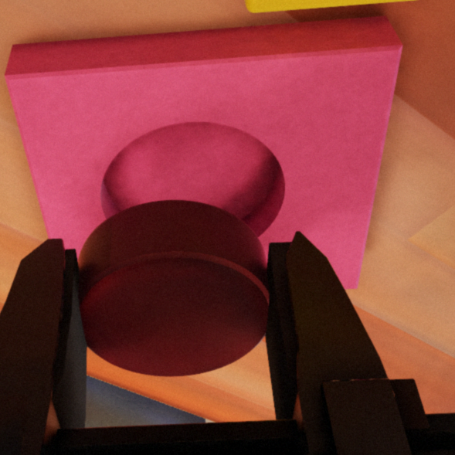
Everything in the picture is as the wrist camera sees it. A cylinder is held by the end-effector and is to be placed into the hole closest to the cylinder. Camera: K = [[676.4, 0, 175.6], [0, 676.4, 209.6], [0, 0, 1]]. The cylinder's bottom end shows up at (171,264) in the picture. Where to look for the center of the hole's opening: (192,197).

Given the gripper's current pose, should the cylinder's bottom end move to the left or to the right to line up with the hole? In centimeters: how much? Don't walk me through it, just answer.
Right, 0.60 cm

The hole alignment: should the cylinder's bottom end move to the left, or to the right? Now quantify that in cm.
Right, 0.60 cm

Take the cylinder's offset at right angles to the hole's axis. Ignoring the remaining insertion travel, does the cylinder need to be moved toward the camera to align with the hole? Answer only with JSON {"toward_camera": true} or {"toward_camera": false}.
{"toward_camera": true}

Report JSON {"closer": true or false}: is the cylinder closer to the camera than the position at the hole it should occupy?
{"closer": false}

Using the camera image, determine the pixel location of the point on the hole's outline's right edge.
(285,190)

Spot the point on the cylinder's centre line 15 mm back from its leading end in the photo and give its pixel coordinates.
(173,317)

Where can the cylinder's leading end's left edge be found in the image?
(79,270)

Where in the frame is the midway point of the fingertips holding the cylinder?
(172,270)

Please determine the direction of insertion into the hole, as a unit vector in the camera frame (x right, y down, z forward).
[-0.04, -0.68, 0.73]

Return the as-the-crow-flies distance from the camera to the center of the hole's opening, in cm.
16.2 cm

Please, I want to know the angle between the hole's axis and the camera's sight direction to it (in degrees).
42.0°

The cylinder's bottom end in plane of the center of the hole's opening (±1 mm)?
No

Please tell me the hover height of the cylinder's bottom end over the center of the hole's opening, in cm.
1.63 cm

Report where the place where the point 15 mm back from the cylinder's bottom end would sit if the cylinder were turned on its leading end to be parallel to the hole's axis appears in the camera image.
(174,317)

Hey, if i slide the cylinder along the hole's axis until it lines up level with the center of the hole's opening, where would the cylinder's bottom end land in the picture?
(169,215)

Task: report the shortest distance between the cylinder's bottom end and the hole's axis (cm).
0.80 cm
